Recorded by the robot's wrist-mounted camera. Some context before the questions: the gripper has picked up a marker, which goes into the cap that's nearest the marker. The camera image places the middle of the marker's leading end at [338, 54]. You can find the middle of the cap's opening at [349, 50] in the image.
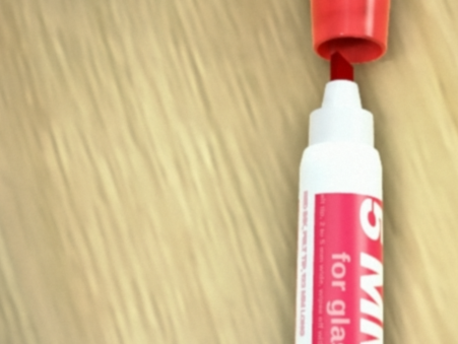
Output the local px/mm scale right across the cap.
4.9

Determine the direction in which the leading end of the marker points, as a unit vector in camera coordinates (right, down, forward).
[0.00, -0.99, 0.15]

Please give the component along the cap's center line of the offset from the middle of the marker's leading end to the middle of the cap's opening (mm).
1.1 mm

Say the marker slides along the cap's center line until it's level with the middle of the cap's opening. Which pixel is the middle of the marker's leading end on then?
[338, 49]

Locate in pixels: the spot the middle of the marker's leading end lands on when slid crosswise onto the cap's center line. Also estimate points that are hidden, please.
[349, 55]

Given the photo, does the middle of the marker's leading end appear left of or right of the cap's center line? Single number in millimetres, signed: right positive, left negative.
-2.2

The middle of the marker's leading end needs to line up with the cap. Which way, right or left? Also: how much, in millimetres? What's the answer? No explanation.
right, 2.2 mm
